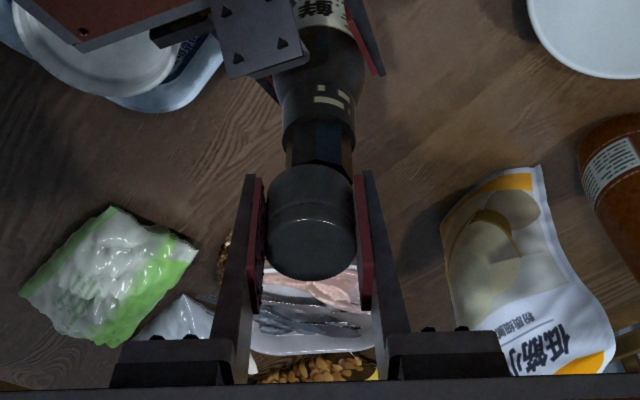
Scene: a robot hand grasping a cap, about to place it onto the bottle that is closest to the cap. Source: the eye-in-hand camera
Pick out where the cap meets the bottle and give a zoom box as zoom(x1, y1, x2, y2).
zoom(230, 120, 400, 290)
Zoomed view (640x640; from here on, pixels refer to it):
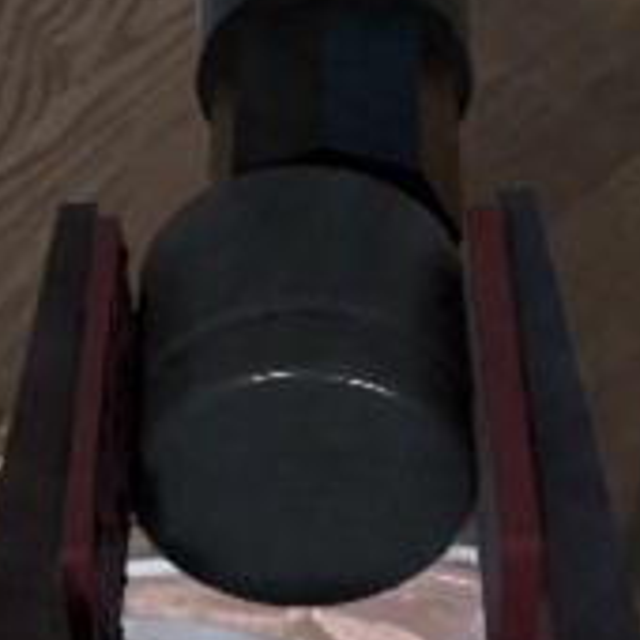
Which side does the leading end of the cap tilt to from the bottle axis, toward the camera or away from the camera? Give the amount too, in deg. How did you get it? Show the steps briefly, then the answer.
If it were straight, the cap would be seen about 47° from end-on
It's seen about 40° from end-on
Its back end leans 47 - 40 = 7° toward the camera, so its leading end points away from the camera
Answer: 7° away
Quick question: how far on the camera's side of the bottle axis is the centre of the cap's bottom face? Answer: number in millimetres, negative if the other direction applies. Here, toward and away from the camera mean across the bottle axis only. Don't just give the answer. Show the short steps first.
Leading end at [301, 297], bottle at [332, 243]
Gap along the axis ≈ 10.2 mm
Pushed straight on, it lands at [303, 222]
Its miss has a component of 21.0 px toward the camera
Scale that way ≈ 7.18 px/mm
Offset = 21.0 / 7.18 = 2.9 mm
Answer: 2.9
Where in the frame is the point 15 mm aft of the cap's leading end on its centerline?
[302, 405]
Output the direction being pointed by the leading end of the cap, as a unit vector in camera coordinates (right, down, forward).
[-0.02, -0.64, 0.76]
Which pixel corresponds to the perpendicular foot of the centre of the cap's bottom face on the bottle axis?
[332, 319]
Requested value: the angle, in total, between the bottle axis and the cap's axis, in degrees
7
